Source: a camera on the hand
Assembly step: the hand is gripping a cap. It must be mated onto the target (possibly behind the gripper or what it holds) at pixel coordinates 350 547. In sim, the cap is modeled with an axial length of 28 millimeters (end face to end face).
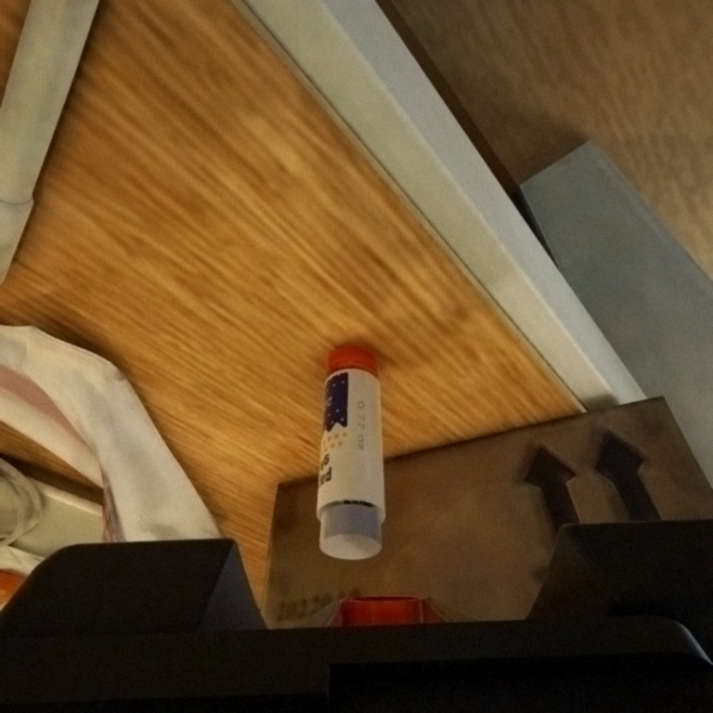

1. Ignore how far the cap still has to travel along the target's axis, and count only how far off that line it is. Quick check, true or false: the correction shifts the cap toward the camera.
False
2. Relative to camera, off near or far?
Near
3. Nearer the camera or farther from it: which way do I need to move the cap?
Farther from it.
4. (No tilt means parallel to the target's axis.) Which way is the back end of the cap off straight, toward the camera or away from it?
Away from the camera, by 20°.
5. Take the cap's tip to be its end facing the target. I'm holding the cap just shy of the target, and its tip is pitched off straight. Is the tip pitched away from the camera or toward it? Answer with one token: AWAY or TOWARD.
TOWARD
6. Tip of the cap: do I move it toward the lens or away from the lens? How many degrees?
Away from the lens, 20°
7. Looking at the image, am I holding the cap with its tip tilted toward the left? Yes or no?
Yes
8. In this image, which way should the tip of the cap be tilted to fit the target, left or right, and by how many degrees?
Right, 2 degrees
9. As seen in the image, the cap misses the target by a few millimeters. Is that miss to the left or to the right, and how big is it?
To the right, 10.9 mm
